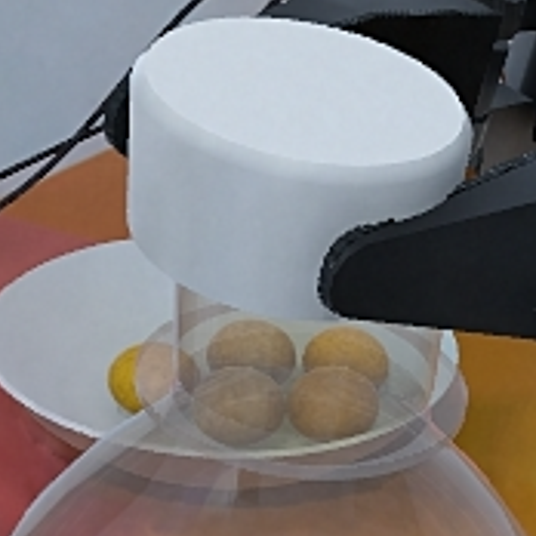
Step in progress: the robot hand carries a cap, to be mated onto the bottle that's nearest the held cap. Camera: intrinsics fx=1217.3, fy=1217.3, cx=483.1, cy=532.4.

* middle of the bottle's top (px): (305, 366)
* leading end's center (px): (290, 229)
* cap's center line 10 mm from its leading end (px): (302, 139)
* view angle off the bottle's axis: 61°
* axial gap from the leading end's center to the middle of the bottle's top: 16 mm
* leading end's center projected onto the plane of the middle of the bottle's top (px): (280, 370)

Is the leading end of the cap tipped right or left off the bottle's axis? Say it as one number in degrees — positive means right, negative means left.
-2

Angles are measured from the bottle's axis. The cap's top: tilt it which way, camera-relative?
Away from the camera.

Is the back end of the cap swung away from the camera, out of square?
No

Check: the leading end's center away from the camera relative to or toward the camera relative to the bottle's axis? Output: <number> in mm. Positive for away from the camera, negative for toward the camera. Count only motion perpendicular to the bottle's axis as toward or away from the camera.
-1

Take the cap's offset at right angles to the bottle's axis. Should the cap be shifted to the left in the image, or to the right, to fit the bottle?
It should be shifted to the right.

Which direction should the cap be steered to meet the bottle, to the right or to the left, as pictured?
It should be steered to the right.
